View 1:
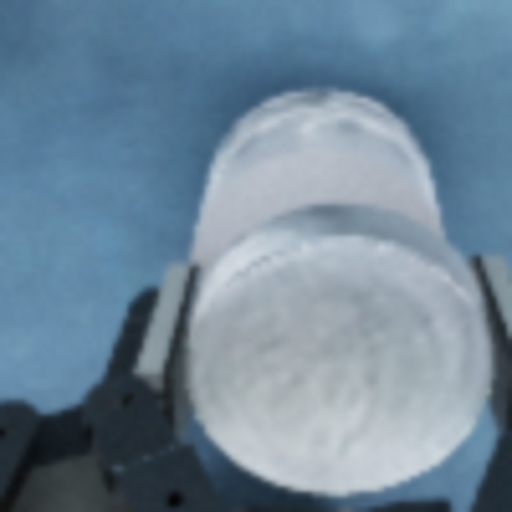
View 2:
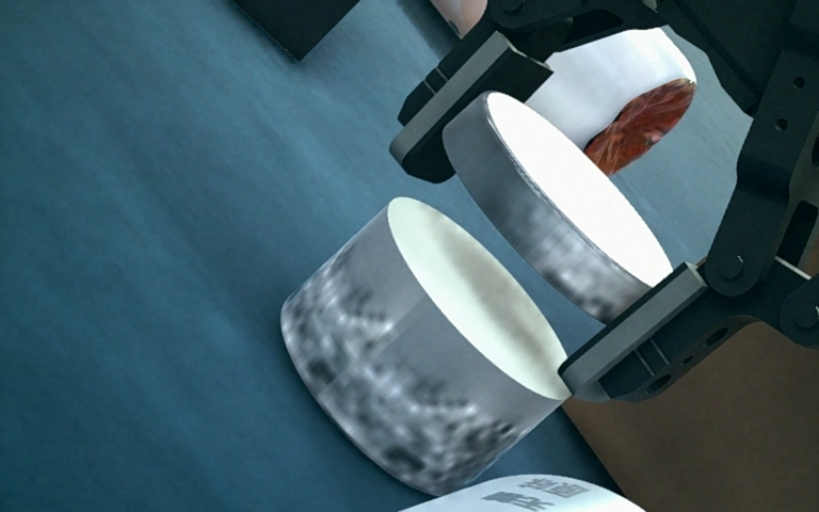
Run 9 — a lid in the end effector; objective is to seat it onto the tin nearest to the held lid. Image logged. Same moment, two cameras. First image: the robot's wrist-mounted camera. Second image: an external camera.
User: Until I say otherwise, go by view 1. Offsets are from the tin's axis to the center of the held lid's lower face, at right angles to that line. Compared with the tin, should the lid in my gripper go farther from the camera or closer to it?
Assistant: It should go closer to the camera.
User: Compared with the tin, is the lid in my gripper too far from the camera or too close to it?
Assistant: It's too far from the camera.
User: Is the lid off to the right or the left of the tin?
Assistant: It's off to the right.
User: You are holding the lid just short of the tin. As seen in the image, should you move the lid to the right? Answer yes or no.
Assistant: No
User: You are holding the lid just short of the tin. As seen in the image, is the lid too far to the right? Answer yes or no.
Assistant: Yes
